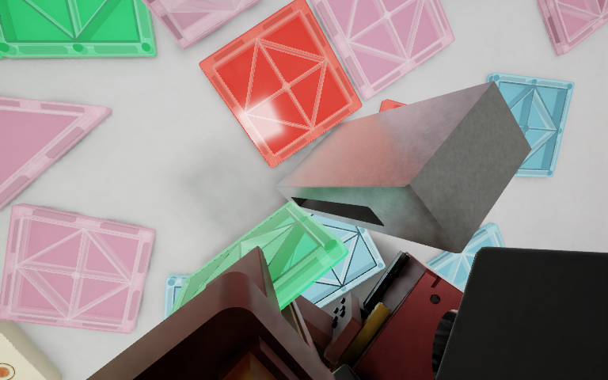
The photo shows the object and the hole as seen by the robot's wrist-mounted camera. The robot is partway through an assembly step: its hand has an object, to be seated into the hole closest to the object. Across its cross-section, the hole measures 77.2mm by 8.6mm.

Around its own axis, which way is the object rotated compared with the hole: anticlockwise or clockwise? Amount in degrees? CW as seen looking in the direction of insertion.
1.8° clockwise
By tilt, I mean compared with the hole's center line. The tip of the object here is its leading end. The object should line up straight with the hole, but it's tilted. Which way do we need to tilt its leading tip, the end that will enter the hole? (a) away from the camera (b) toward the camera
a
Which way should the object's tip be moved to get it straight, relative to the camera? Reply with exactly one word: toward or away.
away
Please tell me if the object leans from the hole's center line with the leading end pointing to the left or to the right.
right
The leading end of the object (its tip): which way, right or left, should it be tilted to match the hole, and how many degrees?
Left, 9.7°
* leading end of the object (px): (311, 218)
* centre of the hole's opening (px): (322, 206)
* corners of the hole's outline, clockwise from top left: (290, 196), (368, 206), (385, 226), (299, 206)
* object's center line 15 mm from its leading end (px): (285, 238)
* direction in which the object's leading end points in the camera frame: [0.79, -0.59, 0.14]
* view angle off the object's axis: 84.3°
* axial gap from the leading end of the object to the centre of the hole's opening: 5.8 mm
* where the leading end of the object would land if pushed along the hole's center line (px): (320, 209)
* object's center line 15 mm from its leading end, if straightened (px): (289, 242)
